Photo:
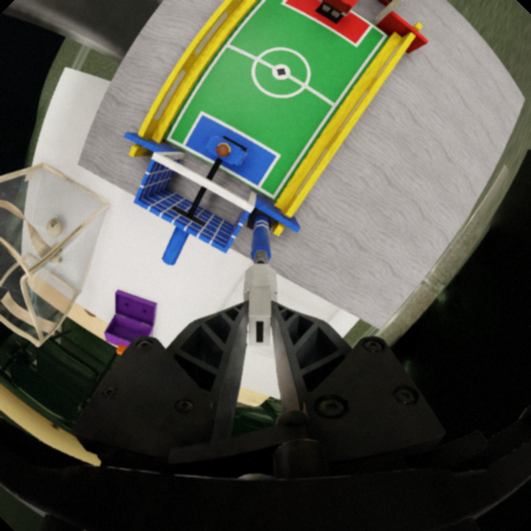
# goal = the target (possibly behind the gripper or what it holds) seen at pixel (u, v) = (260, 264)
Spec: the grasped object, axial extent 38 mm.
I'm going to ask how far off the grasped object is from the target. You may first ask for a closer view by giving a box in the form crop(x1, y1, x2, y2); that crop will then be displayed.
crop(230, 250, 330, 350)
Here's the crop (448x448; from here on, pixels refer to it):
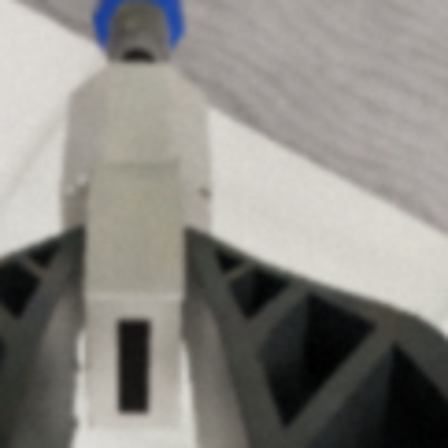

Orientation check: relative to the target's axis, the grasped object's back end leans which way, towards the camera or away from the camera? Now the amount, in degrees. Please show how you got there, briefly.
Leading end at [138, 116]
30 mm back along its center line: [134, 305]
If it were straight, that would be at [135, 261]
The difference has a component of 47.2 px away from the camera
At about 8.37 px/mm, that's 47.2 / 8.37 = 5.6 mm
Its back end leans asin(5.6 / 30) = 11° that way, so its leading end points towards the camera
=> Away, 11 degrees
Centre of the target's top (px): [137, 65]
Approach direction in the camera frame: [-0.01, -0.42, 0.91]
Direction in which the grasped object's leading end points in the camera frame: [0.00, -0.59, 0.81]
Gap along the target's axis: 12.8 mm
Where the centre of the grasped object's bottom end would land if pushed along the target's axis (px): [138, 70]
